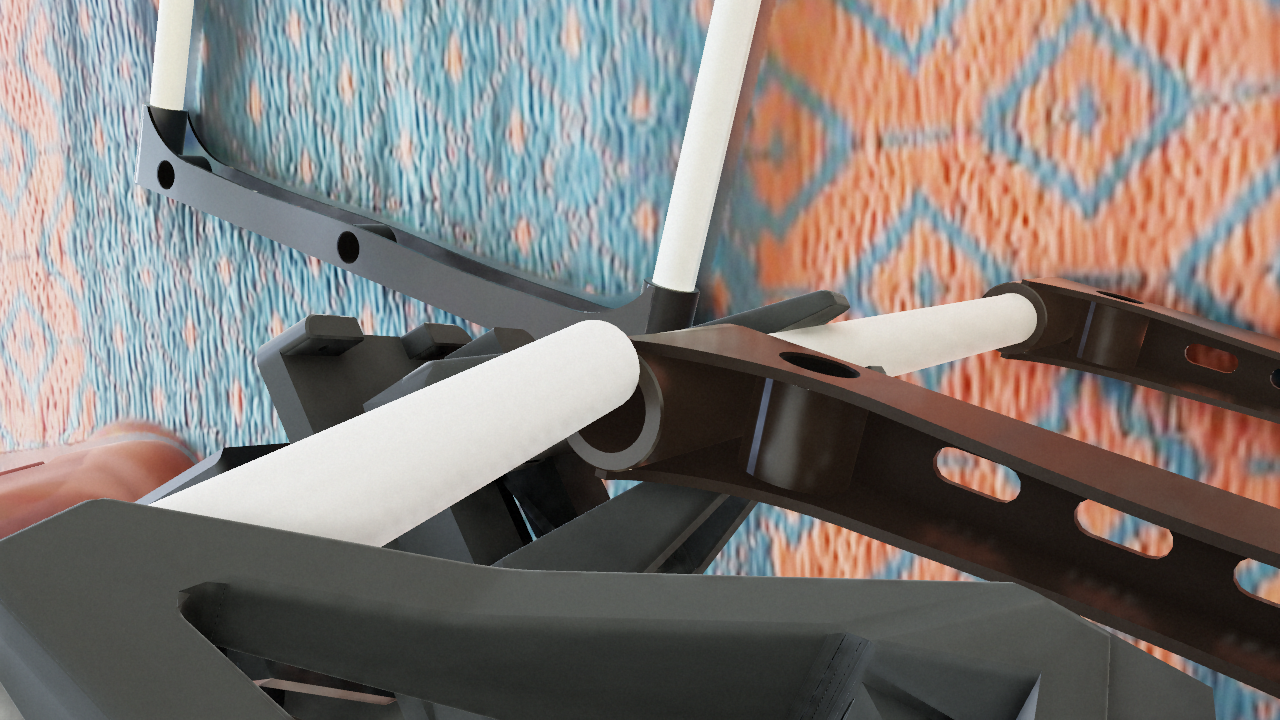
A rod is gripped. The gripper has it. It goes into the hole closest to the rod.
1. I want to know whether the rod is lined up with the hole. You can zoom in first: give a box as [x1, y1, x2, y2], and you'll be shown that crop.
[270, 90, 700, 520]
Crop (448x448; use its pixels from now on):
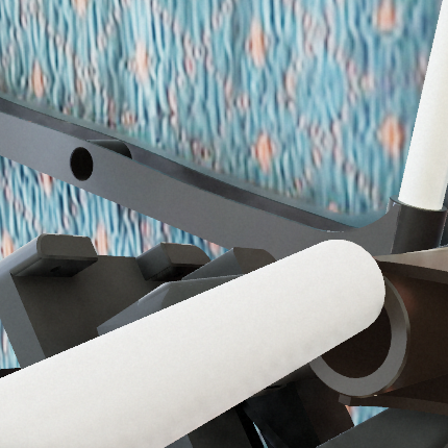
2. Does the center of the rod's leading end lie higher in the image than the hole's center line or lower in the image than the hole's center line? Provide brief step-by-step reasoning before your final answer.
Leading end at (340, 286), hole at (351, 330)
Gap along the axis ≈ 3.3 mm
Pushed straight in, it lands at (354, 284)
Its miss has a component of 44.6 px toward the top of the picture
Scale that way ≈ 7.11 px/mm
Offset = 44.6 / 7.11 = 6.3 mm
Final answer: higher
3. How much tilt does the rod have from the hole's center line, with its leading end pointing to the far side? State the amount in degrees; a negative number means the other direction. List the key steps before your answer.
If it were straight, the rod would be seen about 37° from end-on
It's seen about 29° from end-on
Its rear end leans 37 - 29 = 8° to the near side, so its leading end points to the far side
Final answer: +8
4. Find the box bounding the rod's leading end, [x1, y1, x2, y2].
[297, 239, 385, 333]
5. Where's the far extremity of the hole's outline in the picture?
(314, 337)
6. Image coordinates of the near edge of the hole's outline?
(390, 323)
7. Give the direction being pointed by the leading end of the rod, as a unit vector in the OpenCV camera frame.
[0.40, -0.21, 0.89]
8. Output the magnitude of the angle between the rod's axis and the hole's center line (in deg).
12°
